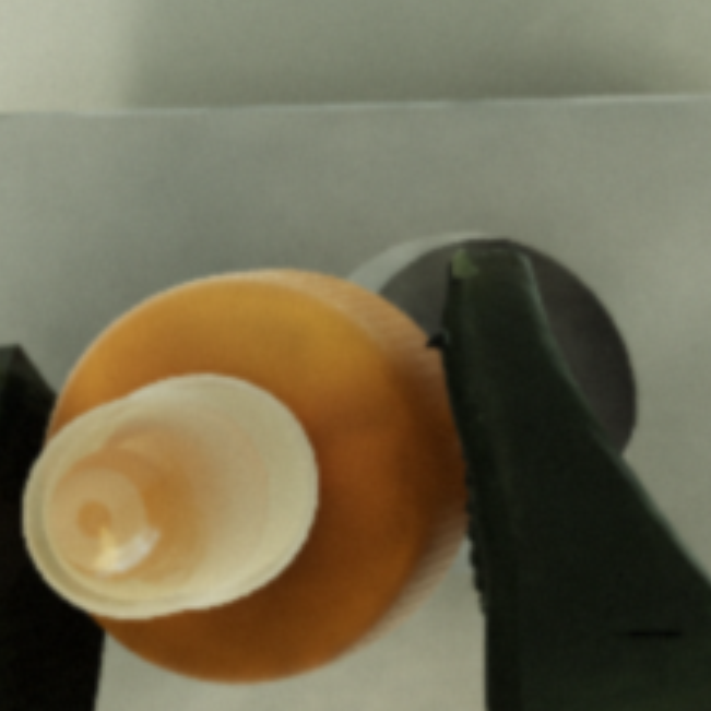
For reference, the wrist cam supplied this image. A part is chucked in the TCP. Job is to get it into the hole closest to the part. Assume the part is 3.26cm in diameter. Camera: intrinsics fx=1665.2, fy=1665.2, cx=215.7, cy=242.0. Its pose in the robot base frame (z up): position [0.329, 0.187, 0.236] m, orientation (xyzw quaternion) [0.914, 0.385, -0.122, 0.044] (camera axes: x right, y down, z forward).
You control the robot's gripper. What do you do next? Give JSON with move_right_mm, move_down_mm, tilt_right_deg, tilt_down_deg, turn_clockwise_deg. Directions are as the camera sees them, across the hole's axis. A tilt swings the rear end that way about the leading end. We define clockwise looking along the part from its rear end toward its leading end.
{"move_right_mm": 11.8, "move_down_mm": -3.2, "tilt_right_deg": 1, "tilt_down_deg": 5, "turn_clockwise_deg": 0}
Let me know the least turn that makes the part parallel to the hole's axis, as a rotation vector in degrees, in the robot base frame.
[3, 4, 0]
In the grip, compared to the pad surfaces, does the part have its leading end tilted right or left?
right
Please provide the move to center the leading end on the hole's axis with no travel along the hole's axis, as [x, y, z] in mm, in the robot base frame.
[6.0, 10.7, 0.0]
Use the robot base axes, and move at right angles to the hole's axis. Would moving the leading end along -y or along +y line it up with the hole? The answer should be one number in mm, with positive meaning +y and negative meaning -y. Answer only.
10.7
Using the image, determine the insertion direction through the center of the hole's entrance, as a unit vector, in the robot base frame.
[0.00, 0.00, -1.00]
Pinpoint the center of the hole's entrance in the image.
[461, 403]
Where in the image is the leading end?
[282, 464]
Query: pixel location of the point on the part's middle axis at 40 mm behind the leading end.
[131, 481]
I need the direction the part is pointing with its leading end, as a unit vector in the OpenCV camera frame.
[0.27, 0.10, 0.96]
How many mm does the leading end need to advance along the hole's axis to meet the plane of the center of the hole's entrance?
Hard to tell from nearly end-on: roughly 15 to 32 mm. A side view would settle it.
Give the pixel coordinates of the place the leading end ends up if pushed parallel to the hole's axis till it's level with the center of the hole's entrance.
[342, 432]
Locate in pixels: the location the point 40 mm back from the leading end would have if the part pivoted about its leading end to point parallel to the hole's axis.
[138, 540]
